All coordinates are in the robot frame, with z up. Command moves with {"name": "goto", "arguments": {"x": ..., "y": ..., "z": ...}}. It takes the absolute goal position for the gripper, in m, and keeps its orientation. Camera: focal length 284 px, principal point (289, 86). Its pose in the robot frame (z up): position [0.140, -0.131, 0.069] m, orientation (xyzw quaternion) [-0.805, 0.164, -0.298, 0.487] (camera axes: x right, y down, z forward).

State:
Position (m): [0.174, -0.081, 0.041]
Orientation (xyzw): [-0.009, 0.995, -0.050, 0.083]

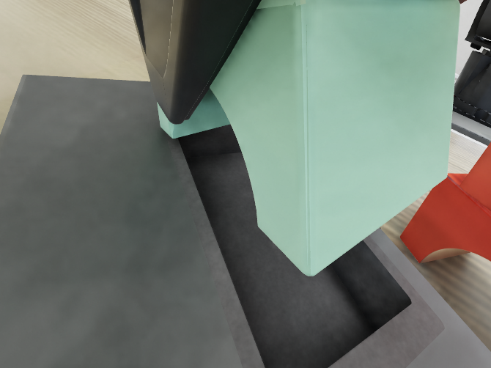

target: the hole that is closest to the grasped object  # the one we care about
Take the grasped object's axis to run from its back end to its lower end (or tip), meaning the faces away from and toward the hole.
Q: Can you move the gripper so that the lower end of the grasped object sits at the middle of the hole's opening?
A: {"name": "goto", "arguments": {"x": 0.178, "y": -0.083, "z": 0.028}}
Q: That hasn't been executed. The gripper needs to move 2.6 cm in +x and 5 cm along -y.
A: {"name": "goto", "arguments": {"x": 0.200, "y": -0.131, "z": 0.041}}
